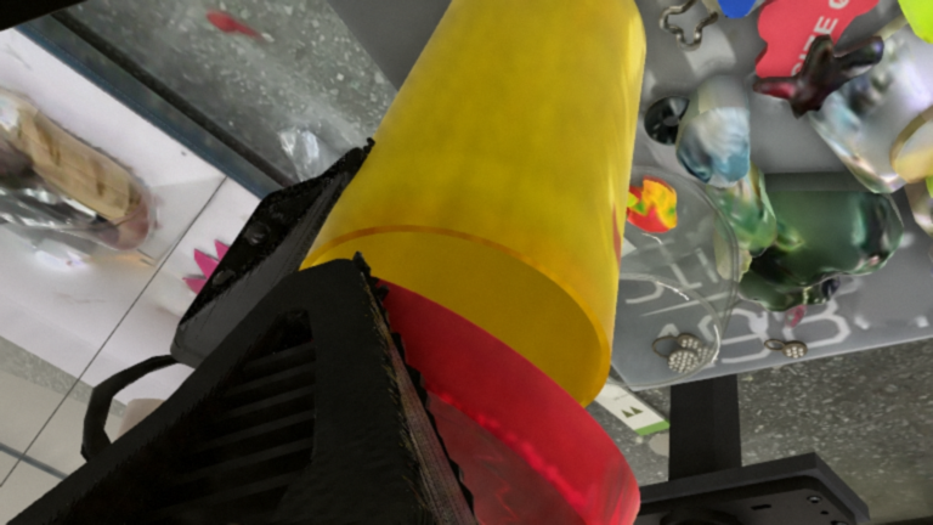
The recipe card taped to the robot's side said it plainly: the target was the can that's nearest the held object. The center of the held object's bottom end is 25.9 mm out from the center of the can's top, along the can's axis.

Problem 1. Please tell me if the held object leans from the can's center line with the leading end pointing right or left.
right
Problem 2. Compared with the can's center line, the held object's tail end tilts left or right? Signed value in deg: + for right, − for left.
-16.6
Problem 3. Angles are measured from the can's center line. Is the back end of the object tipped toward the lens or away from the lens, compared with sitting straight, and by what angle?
Away from the lens, 11.0°
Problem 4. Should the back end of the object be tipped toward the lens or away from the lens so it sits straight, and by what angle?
Toward the lens, 11.0°
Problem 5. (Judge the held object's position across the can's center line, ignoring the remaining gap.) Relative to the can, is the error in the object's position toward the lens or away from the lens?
Toward the lens
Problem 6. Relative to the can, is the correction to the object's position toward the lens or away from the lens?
Away from the lens
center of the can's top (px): (445, 344)
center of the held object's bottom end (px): (446, 409)
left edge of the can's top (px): (290, 299)
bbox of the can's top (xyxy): [292, 225, 611, 432]
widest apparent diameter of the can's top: 328 px
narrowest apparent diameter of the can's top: 191 px
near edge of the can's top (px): (476, 234)
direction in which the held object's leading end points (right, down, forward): [0.51, -0.71, 0.49]
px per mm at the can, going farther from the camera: 2.3
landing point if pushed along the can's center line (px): (472, 318)
